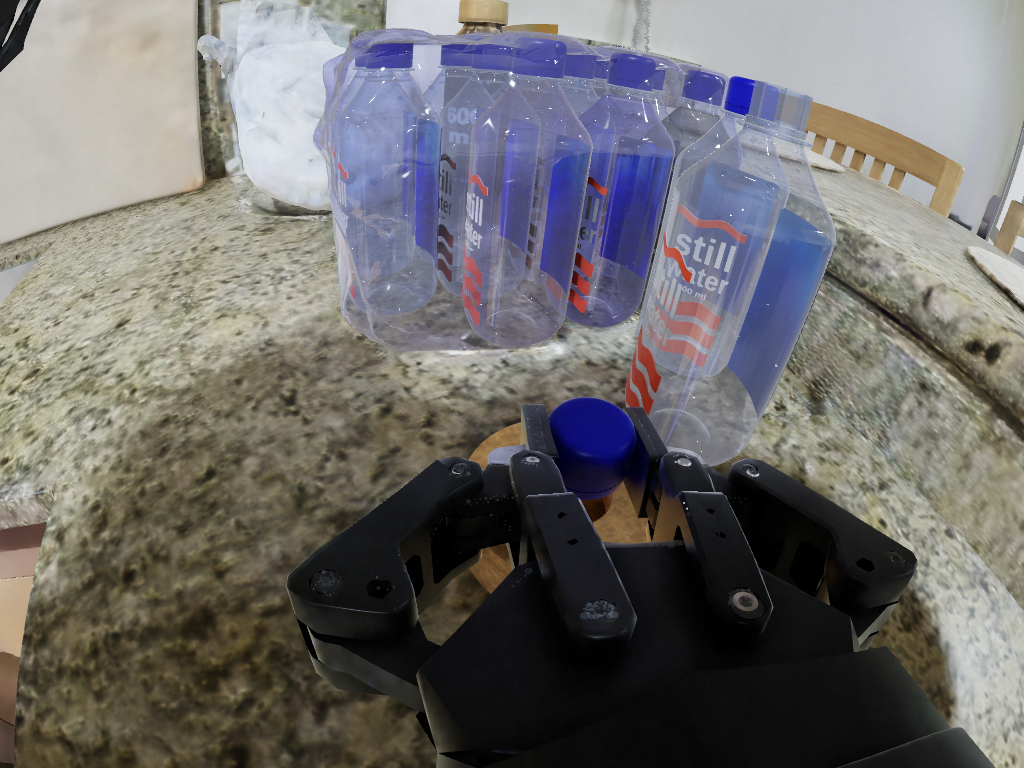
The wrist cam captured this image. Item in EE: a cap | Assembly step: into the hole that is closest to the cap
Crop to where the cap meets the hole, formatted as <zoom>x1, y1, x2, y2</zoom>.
<zoom>420, 390, 650, 620</zoom>
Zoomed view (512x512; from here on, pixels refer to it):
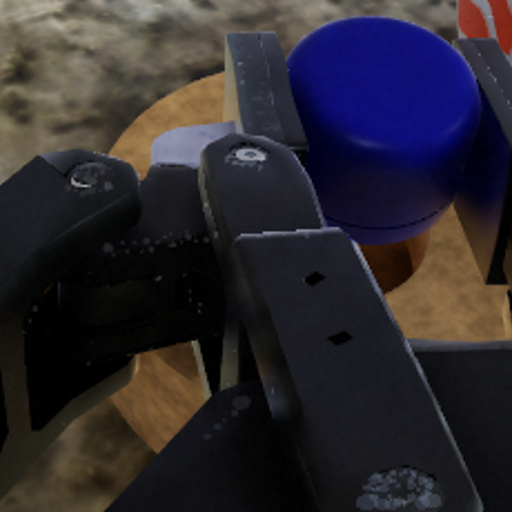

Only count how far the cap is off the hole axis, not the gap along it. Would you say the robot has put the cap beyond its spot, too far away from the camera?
No

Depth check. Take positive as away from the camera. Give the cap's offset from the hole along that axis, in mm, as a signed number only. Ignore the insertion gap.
-4

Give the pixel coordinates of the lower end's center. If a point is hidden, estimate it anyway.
(362, 169)

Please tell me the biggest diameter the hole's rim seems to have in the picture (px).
203

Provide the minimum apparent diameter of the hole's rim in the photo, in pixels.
152

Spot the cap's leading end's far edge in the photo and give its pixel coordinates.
(379, 103)

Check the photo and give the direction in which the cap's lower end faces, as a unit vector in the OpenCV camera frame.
[-0.06, 0.76, 0.65]

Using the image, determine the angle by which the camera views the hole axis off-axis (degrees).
41

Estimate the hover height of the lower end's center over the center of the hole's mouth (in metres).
0.018

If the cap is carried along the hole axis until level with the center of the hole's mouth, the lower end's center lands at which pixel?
(341, 243)
